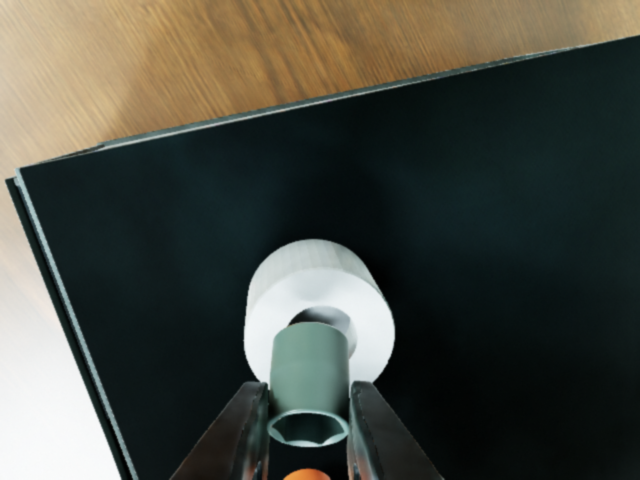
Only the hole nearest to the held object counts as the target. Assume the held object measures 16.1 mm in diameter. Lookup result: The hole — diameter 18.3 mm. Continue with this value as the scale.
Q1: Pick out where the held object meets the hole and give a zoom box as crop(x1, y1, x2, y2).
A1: crop(130, 140, 400, 410)
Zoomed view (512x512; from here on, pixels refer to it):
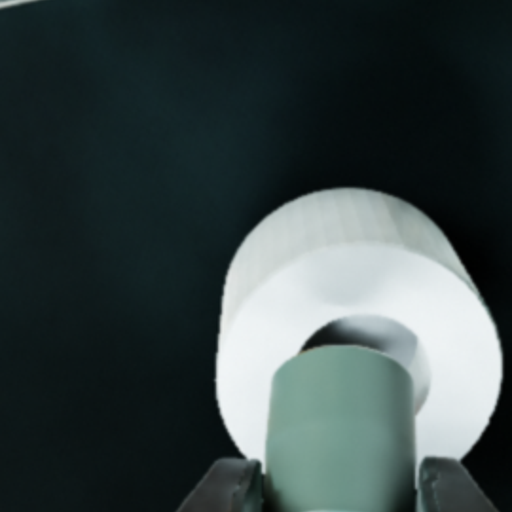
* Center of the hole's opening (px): x=361, y=379
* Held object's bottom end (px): x=342, y=383
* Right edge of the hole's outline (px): x=431, y=364
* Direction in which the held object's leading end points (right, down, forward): [0.01, -0.71, 0.70]
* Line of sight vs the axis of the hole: 28°
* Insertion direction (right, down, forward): [-0.10, -0.27, 0.96]
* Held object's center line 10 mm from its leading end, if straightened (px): x=351, y=430
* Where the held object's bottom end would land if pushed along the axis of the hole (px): x=333, y=330
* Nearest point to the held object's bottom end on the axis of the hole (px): x=374, y=437
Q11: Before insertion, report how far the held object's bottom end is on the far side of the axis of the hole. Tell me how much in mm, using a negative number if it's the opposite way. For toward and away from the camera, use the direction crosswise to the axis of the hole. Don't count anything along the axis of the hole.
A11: -7.5
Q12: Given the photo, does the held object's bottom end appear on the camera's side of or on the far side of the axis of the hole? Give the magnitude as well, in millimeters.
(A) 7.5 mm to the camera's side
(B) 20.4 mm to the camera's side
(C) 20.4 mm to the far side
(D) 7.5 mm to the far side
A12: A
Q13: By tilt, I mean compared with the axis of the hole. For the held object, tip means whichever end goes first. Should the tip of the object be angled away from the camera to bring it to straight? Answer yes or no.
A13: yes
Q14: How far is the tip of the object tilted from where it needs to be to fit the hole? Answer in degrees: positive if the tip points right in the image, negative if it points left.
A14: +11°
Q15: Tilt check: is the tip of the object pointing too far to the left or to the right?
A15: right
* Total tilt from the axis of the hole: 30°
